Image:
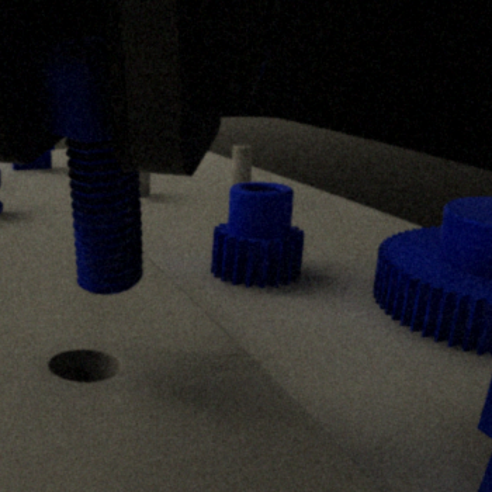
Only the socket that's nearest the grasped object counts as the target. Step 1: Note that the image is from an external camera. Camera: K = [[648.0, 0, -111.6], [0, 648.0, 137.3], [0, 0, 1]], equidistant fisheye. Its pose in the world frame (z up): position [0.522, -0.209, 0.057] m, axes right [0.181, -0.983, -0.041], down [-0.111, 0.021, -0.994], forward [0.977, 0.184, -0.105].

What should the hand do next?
Tilt the grasped object's rear end 5° right and 14° to the far side, pivoting on its lower end. Move the grasped object 3 mm left and 2 mm to the near side. Then push it straight in.
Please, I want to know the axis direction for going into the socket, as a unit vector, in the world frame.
[0.00, 0.00, -1.00]
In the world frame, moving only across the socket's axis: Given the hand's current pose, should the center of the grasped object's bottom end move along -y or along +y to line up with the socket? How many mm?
3 mm +y
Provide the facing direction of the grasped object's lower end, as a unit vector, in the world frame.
[0.23, -0.11, -0.97]
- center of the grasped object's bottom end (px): [110, 276]
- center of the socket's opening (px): [85, 364]
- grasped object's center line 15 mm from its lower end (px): [103, 164]
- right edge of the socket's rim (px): [121, 365]
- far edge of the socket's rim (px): [86, 349]
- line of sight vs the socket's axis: 64°
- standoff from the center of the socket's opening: 11 mm
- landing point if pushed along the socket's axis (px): [105, 356]
